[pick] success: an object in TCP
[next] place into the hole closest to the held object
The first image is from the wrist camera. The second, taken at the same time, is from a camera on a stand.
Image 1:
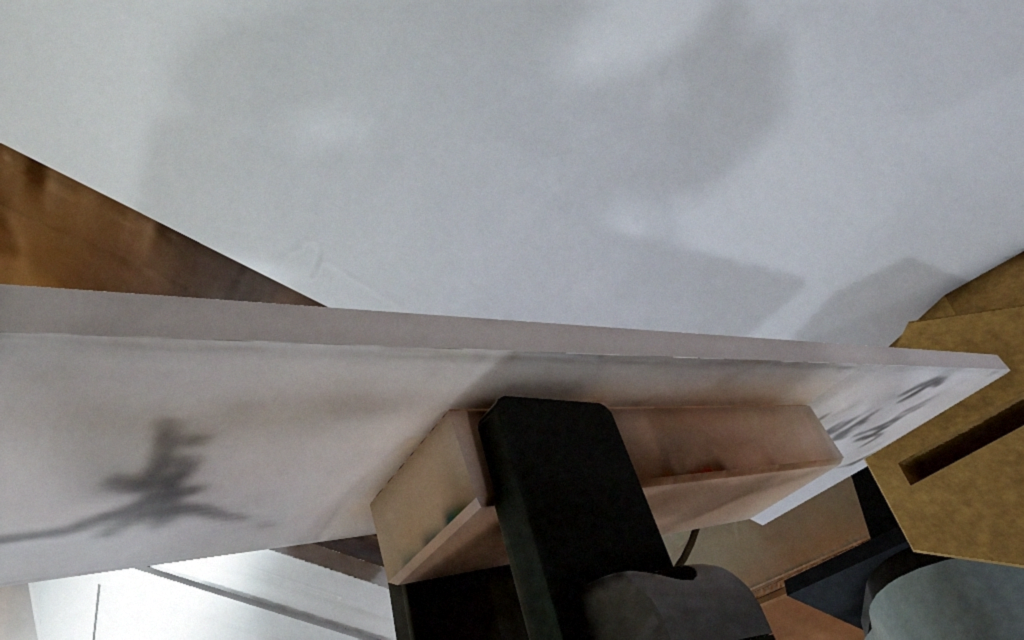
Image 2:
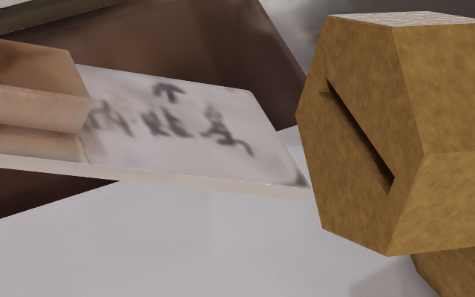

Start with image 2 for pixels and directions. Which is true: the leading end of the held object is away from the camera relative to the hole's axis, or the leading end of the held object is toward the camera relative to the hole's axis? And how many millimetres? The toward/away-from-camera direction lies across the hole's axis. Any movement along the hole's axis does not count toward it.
toward, 0.5 mm
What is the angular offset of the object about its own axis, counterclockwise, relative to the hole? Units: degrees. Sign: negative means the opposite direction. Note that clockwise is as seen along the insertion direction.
1
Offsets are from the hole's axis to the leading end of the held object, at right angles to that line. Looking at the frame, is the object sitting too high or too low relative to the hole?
Too low
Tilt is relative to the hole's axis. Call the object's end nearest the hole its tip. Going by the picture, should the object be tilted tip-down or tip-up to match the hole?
tip-up
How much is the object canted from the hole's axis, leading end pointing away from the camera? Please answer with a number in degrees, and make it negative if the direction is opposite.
8
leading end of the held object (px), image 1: [919, 415]
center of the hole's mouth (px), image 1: [982, 431]
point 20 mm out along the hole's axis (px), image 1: [949, 422]
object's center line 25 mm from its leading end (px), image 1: [882, 417]
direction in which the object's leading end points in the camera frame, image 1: [0.80, 0.06, 0.60]
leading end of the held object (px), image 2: [278, 144]
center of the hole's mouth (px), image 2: [354, 133]
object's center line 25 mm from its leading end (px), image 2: [221, 136]
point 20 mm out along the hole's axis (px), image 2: [308, 136]
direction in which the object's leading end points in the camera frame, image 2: [0.83, 0.11, 0.54]
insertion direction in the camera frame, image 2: [0.90, -0.07, 0.43]
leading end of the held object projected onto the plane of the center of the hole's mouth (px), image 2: [355, 138]
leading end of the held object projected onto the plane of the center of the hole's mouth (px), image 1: [976, 430]
